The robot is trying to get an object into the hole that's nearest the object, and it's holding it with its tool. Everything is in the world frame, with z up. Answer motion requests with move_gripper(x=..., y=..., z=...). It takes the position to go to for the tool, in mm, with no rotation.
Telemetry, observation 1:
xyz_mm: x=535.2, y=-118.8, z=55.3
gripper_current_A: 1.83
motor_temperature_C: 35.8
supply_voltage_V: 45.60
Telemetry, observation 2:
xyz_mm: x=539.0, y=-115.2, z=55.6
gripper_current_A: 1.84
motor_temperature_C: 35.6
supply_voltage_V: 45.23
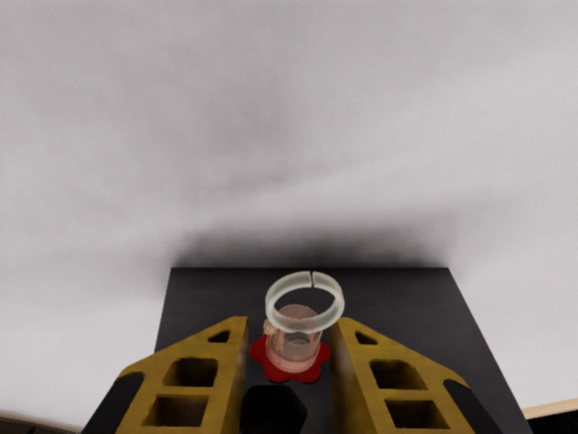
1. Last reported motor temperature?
35.6 C
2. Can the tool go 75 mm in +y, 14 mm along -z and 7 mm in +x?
move_gripper(x=546.0, y=-40.2, z=41.6)
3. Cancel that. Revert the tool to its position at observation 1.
move_gripper(x=535.2, y=-118.8, z=55.3)
